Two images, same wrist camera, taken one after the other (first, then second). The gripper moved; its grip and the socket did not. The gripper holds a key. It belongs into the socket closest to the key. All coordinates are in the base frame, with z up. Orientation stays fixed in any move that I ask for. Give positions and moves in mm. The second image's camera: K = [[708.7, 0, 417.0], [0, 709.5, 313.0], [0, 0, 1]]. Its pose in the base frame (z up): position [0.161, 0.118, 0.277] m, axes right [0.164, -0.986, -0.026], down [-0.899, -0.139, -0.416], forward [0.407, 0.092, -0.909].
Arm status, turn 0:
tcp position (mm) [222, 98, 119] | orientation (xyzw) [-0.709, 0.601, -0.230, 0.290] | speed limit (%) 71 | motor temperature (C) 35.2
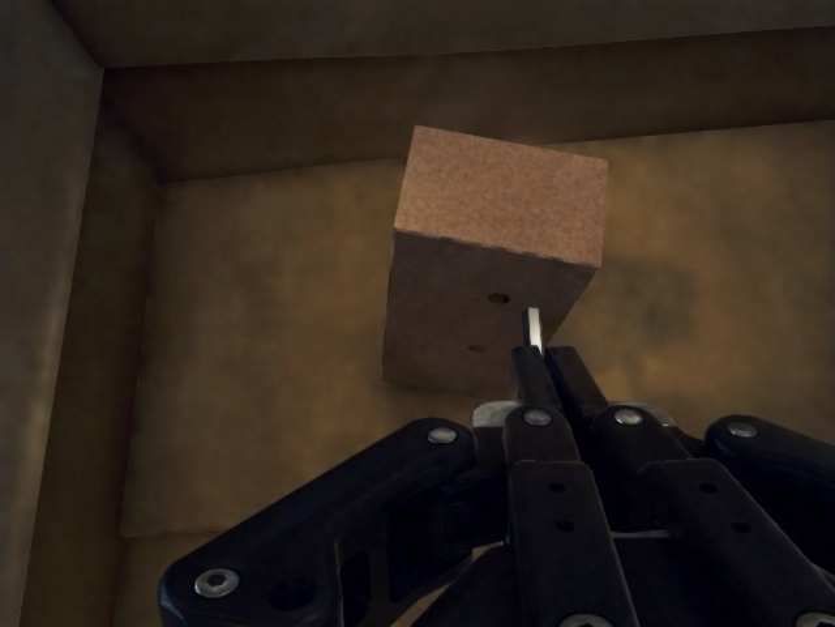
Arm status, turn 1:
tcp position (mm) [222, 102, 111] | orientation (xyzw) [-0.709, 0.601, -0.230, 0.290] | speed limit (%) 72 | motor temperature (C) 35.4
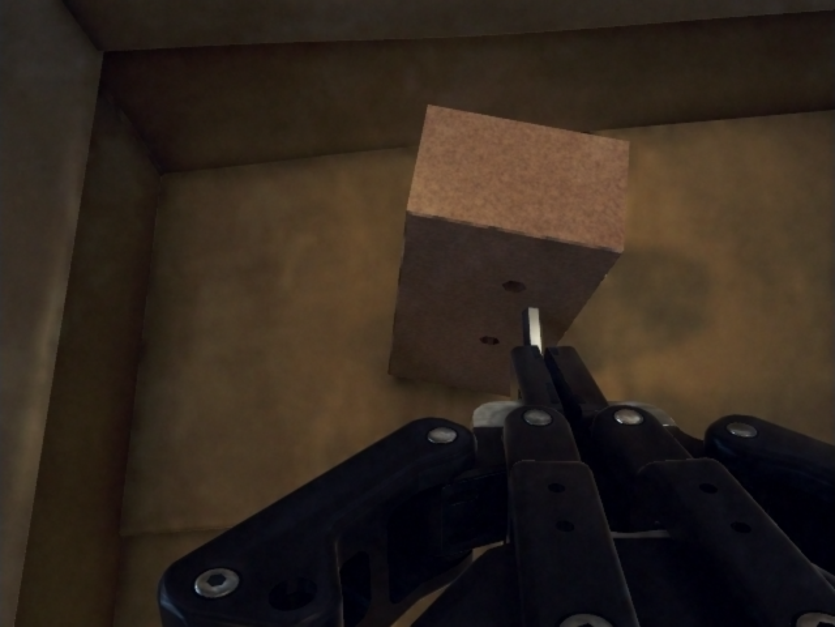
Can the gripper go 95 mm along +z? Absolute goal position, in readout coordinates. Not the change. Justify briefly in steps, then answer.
Now at [222, 102, 111]
Move by [0, 0, 95]
x: 222 + 0 = 222
y: 102 + 0 = 102
z: 111 + 95 = 206
Answer: [222, 102, 206]
